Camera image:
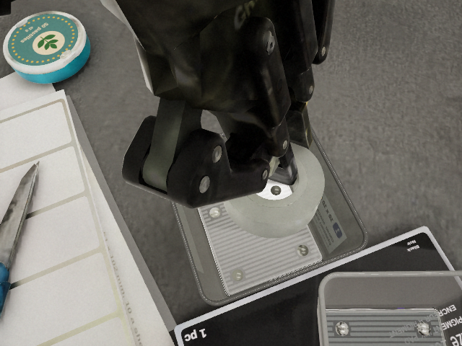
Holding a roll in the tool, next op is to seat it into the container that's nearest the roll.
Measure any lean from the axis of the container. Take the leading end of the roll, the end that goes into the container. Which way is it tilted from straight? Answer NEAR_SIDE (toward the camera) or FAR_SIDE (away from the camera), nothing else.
NEAR_SIDE

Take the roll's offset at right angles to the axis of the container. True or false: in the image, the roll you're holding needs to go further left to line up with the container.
True

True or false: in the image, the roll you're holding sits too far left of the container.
False

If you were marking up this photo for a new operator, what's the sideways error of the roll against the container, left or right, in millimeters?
Right, 7.0 mm

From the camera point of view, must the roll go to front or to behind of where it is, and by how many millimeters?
To behind, 1.2 mm

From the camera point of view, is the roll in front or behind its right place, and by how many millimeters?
In front, 1.2 mm
